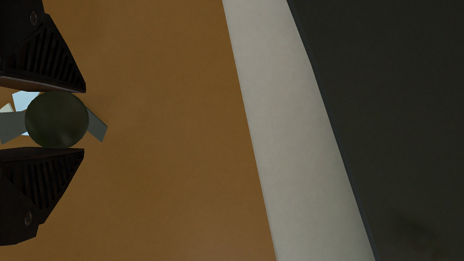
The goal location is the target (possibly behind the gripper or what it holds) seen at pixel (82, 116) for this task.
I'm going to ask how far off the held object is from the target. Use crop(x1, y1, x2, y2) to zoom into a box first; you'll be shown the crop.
crop(0, 50, 140, 190)
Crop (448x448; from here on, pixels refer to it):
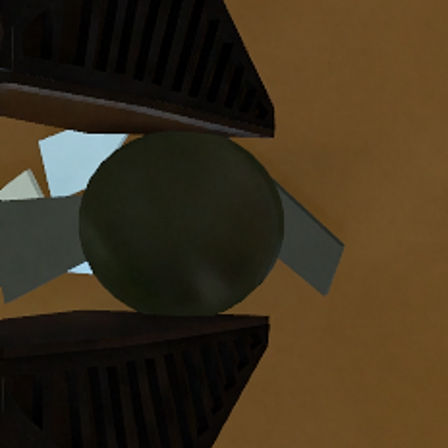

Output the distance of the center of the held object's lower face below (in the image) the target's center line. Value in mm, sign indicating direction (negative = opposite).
-2.5

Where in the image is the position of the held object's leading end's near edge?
(278, 189)

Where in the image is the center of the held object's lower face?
(189, 221)

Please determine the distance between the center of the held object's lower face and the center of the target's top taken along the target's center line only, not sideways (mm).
30.2 mm

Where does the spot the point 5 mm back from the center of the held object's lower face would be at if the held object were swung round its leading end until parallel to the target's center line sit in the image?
(175, 226)

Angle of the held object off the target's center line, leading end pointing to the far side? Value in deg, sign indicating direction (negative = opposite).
+8.9

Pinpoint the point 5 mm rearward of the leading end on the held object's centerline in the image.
(181, 225)

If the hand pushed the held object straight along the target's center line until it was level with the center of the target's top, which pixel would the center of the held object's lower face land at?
(259, 198)

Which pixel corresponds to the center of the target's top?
(264, 213)

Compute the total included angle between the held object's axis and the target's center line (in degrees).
9.1°
